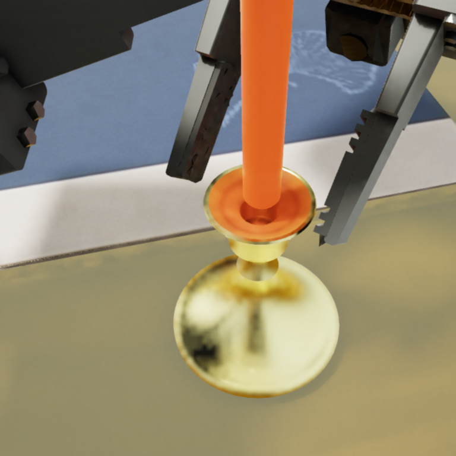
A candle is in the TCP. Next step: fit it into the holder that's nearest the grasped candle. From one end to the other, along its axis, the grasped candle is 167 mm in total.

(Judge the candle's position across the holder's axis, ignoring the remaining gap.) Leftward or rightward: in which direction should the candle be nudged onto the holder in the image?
Leftward

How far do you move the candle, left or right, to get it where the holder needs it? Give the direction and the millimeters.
0.6 mm left

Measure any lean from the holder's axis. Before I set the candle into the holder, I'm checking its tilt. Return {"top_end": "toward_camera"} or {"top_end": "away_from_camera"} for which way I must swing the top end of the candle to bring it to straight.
{"top_end": "away_from_camera"}

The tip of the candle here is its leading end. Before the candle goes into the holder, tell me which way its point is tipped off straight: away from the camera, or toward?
Away
